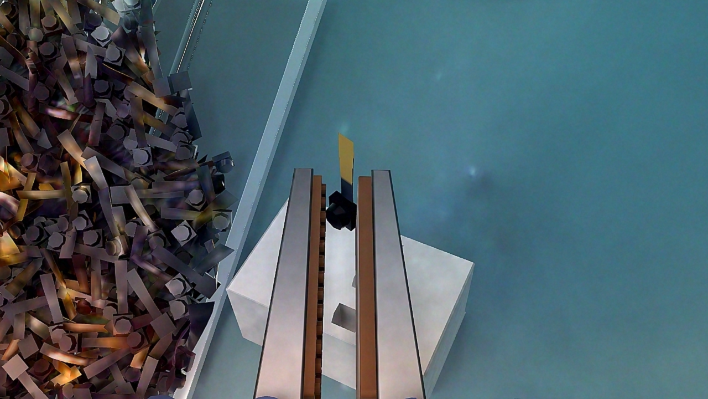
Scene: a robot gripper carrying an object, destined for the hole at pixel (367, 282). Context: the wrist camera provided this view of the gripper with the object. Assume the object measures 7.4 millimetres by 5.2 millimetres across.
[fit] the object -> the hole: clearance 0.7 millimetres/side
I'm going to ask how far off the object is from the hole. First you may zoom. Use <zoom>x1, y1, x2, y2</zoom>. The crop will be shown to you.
<zoom>210, 110, 440, 340</zoom>
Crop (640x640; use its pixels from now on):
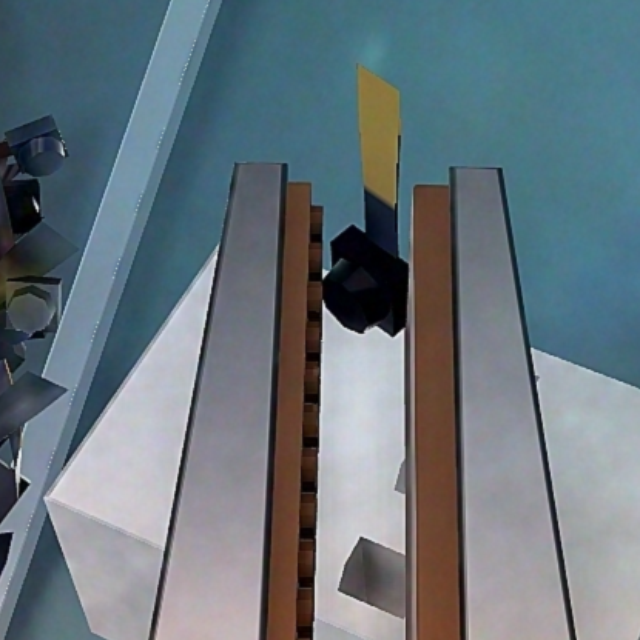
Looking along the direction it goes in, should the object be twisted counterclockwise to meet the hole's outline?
Yes.
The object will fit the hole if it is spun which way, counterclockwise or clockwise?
counterclockwise
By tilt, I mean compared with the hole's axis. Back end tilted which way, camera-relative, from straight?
Away from the camera.
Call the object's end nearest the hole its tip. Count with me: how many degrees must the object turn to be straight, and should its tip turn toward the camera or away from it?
2 degrees, away from the camera.
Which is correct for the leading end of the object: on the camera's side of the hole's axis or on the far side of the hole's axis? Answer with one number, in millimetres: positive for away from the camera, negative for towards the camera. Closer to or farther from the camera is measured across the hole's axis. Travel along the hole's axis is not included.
-1.9
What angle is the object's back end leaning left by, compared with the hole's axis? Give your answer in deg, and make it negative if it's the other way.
-1
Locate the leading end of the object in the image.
[364, 314]
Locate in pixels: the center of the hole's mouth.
[439, 478]
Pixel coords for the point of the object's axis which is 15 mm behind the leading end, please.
[360, 205]
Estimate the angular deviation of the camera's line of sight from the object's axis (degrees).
38
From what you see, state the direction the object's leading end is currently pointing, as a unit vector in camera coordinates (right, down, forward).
[0.01, 0.64, 0.77]
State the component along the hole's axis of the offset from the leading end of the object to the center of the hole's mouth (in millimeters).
32.5
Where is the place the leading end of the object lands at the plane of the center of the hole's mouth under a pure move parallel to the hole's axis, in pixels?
[377, 497]
